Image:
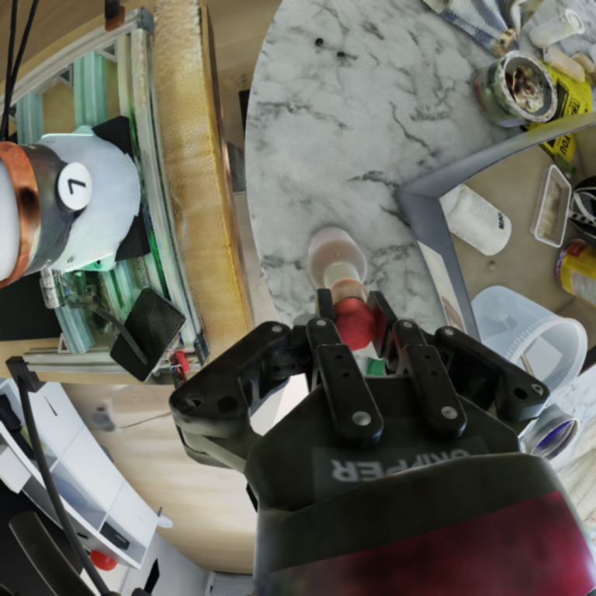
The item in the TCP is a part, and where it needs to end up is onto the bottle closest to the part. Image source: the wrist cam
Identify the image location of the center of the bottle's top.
[351, 311]
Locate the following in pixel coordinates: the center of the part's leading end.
[349, 318]
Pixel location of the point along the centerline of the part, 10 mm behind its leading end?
[352, 327]
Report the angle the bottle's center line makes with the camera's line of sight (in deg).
25
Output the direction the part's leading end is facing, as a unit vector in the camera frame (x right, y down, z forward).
[0.01, -0.44, 0.90]
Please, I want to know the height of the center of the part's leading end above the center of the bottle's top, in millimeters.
7.7
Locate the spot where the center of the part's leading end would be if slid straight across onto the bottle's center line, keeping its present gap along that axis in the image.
[353, 316]
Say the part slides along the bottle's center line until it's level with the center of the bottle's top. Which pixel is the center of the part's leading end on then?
[347, 312]
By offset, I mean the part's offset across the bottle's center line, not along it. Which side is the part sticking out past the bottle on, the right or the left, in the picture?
left
